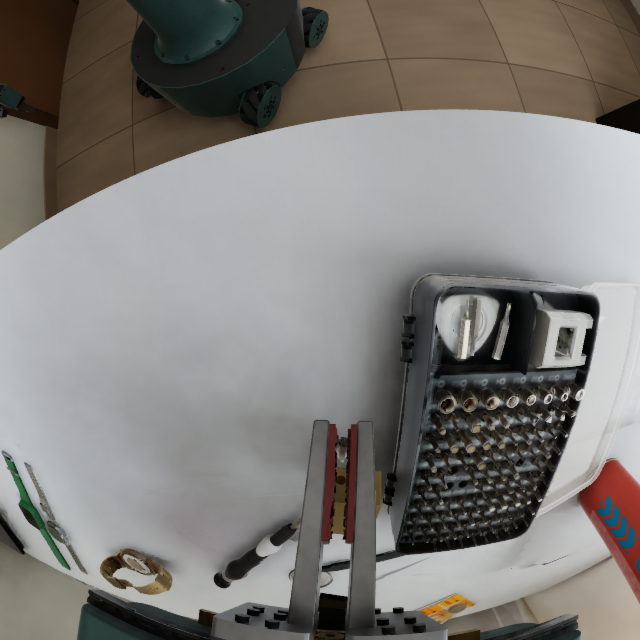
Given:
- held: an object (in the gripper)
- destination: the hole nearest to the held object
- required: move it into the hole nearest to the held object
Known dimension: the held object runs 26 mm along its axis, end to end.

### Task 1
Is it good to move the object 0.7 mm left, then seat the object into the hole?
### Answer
No. That move goes the wrong way. Swing the object's back end 20° away from the camera, pivoting on its leading end. Move the object 0.7 mm right. Then slide it straight in.
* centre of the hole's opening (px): [340, 480]
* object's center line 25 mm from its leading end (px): [343, 442]
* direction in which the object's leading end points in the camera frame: [0.03, 0.67, 0.74]
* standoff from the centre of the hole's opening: 14.9 mm
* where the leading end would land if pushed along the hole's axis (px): [339, 479]
